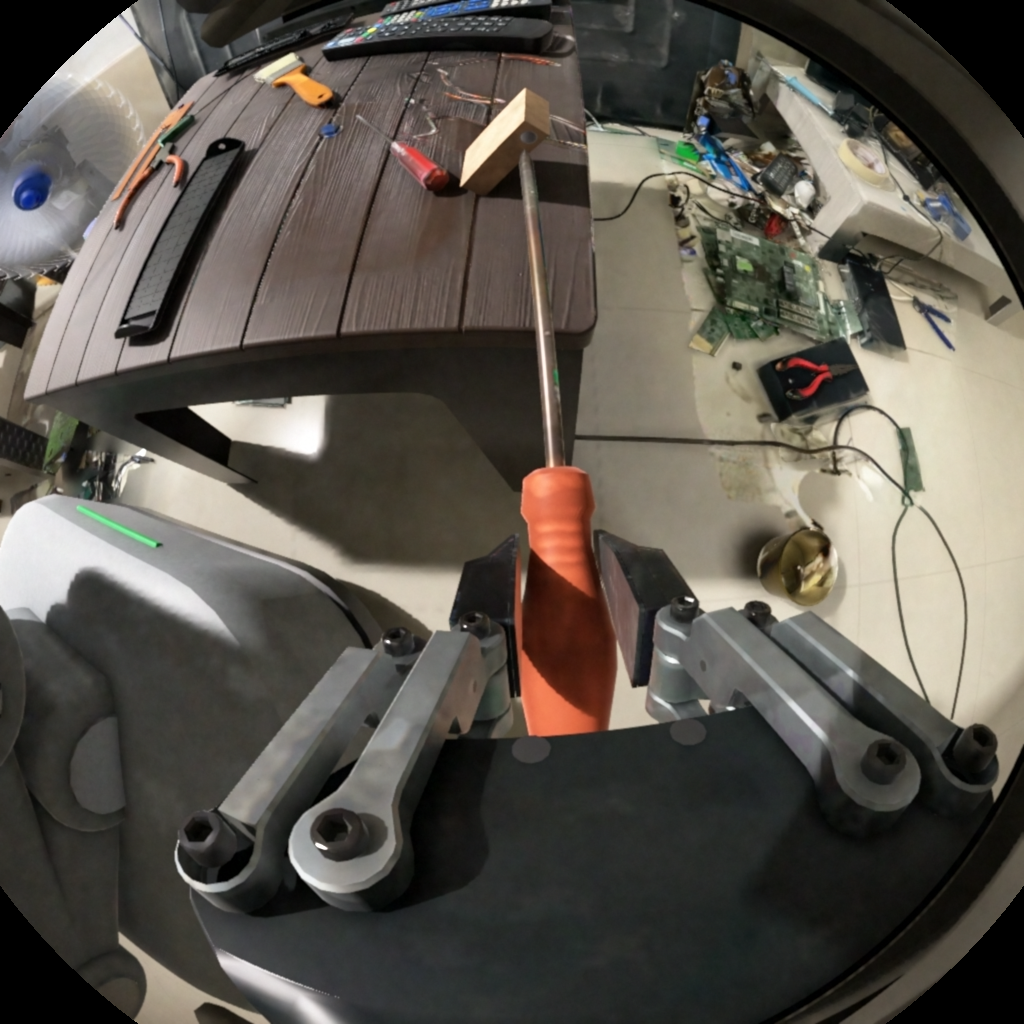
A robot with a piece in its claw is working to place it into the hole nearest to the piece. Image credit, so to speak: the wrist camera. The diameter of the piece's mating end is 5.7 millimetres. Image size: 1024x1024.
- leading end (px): (524, 149)
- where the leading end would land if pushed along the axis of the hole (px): (524, 138)
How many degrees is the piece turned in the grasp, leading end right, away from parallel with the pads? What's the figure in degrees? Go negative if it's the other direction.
0
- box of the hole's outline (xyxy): [520, 131, 536, 142]
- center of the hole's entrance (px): (528, 137)
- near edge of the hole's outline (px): (528, 131)
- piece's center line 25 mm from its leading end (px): (529, 185)
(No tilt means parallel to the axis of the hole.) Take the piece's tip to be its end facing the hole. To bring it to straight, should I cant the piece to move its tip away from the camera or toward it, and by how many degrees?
Tip away from the camera, 2°
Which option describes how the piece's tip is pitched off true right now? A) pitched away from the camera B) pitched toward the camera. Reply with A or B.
B
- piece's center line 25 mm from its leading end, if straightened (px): (523, 184)
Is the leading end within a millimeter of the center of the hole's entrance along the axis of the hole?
no
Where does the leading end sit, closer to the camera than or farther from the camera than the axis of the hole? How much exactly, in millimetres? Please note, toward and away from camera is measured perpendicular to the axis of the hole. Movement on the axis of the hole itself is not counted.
1 mm farther
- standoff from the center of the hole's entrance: 10 mm
